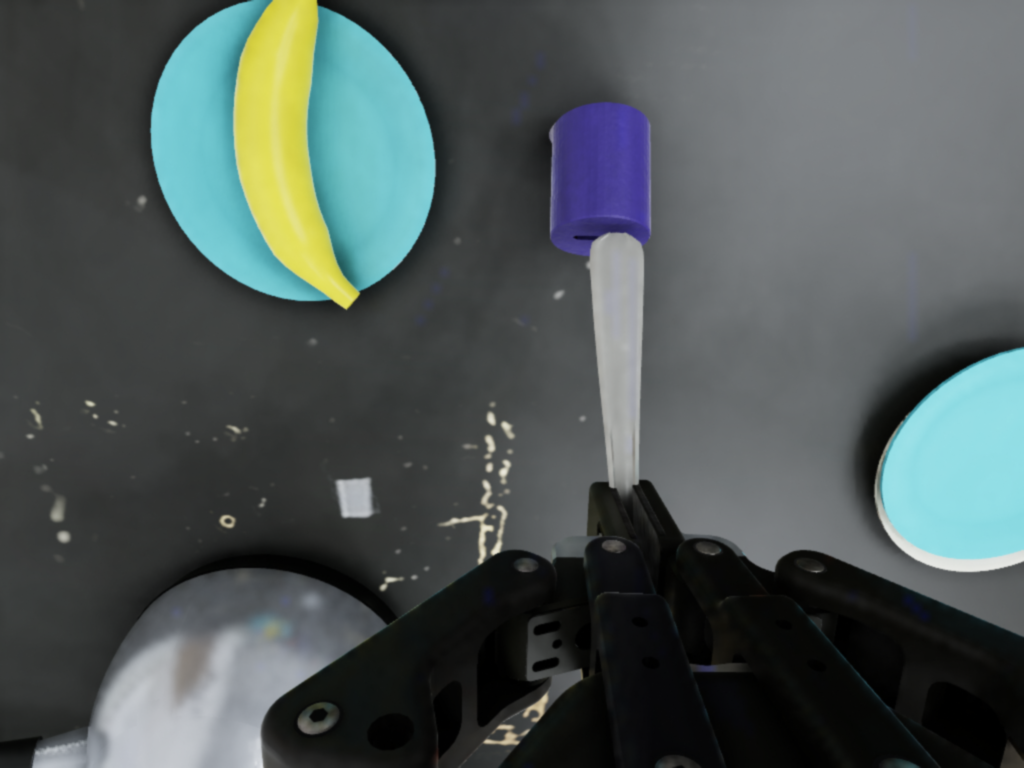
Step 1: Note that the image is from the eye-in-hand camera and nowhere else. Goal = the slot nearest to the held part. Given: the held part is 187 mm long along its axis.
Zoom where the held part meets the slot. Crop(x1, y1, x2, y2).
crop(480, 80, 780, 380)
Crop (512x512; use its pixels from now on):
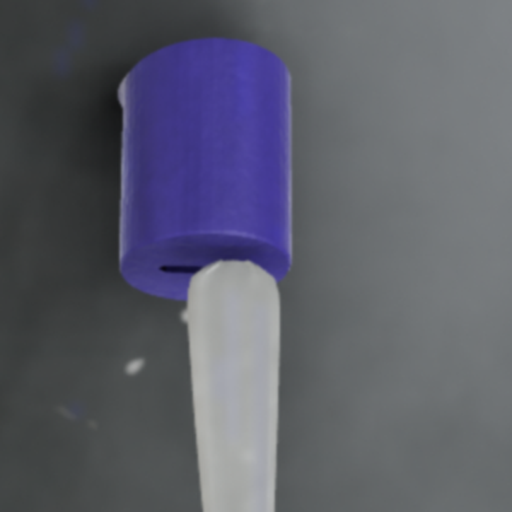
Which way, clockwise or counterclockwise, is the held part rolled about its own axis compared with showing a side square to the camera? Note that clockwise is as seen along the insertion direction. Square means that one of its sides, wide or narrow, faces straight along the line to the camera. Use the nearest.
Clockwise
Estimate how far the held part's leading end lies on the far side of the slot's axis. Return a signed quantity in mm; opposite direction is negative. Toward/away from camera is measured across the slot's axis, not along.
-10
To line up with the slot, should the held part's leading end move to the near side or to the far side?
Far side
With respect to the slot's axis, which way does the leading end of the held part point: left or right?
Left
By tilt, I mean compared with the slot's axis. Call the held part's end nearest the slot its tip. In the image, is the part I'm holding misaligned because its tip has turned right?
No
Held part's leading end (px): (232, 261)
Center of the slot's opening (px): (204, 270)
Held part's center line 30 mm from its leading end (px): (236, 428)
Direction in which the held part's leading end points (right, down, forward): [0.01, -0.98, 0.19]
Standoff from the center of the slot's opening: 3 mm
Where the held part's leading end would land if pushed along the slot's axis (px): (232, 246)
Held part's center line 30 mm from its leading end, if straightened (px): (231, 429)
